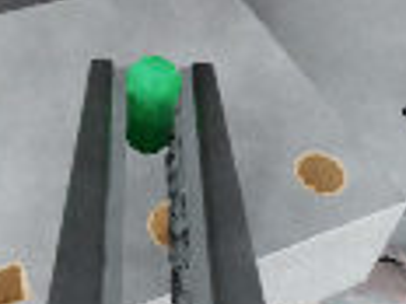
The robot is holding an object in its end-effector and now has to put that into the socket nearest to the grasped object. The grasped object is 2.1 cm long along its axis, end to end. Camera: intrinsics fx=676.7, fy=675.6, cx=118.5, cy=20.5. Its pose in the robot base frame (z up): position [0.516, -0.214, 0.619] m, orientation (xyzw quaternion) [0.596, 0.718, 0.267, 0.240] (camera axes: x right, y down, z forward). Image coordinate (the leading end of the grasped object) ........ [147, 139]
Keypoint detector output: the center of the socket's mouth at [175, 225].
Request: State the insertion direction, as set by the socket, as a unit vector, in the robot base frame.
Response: [0.99, 0.14, 0.00]

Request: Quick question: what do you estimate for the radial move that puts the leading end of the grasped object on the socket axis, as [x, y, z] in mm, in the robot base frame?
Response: [-1.1, 7.6, 0.6]

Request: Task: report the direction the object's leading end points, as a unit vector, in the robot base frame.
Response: [0.99, 0.14, -0.09]
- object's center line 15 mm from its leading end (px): [152, 91]
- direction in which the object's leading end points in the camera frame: [-0.03, 0.68, 0.73]
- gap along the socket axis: 28.2 mm
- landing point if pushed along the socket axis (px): [139, 221]
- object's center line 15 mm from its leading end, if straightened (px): [152, 85]
